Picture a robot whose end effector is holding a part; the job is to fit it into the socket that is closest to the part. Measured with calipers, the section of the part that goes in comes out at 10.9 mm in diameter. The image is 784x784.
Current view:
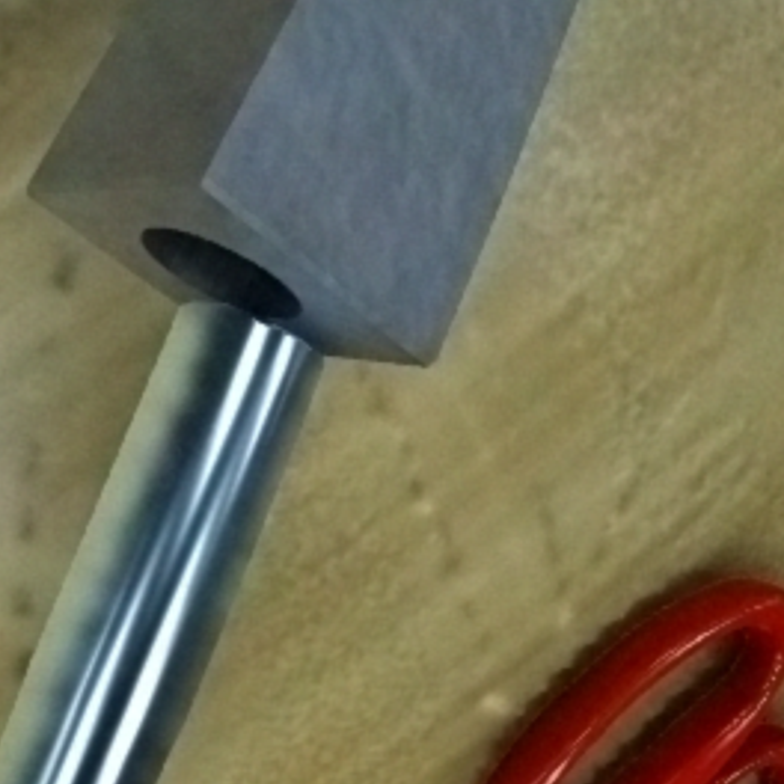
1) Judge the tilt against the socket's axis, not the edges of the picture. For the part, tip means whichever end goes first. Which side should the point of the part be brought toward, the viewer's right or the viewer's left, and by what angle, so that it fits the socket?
The viewer's right, 4°
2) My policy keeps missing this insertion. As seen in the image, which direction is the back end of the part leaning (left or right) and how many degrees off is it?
Right, 4 degrees
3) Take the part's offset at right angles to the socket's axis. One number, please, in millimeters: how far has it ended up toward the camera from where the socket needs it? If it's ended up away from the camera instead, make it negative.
-6 mm
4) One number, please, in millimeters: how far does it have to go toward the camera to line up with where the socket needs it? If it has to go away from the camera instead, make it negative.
+6 mm
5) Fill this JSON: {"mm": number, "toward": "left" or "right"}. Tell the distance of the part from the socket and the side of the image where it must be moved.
{"mm": 4, "toward": "left"}
